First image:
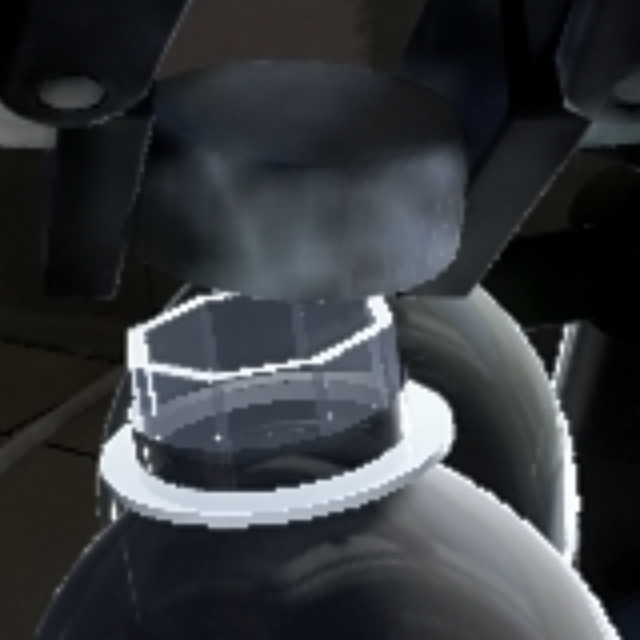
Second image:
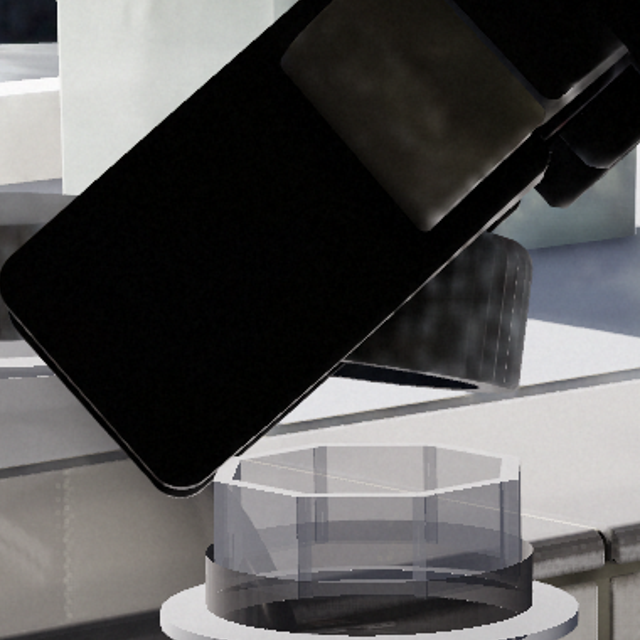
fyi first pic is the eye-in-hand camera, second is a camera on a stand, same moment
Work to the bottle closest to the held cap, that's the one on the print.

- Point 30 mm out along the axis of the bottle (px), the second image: (365, 74)

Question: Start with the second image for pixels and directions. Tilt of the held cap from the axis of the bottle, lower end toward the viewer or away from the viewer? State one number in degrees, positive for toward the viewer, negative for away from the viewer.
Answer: 12

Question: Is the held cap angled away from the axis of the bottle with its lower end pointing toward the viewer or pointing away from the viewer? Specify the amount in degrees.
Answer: 12 degrees toward
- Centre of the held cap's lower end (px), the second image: (324, 367)
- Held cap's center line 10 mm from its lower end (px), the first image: (296, 123)
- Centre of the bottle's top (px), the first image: (255, 326)

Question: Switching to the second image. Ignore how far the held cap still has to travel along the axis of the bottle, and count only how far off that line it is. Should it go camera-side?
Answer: Yes.
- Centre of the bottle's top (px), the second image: (368, 467)
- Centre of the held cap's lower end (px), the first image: (284, 231)
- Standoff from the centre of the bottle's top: 7.1 mm

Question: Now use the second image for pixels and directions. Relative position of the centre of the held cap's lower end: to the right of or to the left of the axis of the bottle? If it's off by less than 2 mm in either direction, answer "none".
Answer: Left
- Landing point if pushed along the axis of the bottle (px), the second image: (325, 459)

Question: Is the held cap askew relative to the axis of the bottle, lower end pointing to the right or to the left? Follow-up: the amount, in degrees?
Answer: 8 degrees left
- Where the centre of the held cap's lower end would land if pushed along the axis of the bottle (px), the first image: (294, 307)

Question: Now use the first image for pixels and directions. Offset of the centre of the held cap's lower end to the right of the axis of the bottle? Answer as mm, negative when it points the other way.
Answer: 3.6

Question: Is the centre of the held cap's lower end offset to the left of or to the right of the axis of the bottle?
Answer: Right
